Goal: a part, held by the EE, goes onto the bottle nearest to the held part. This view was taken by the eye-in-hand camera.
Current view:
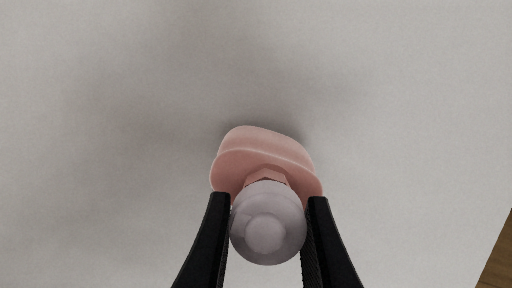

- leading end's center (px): [267, 213]
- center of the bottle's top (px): [267, 204]
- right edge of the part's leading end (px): [303, 212]
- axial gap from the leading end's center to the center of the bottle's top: 1 mm
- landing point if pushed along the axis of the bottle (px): [267, 212]

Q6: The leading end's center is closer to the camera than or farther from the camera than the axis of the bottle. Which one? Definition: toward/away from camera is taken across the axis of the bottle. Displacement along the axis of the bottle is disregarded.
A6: farther

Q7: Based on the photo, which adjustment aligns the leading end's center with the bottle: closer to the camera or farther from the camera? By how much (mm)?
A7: closer, 3 mm

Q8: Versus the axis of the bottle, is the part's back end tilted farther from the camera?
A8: yes

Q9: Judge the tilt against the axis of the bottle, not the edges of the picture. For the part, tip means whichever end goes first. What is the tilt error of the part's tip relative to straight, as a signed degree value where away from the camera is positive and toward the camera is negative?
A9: -3°
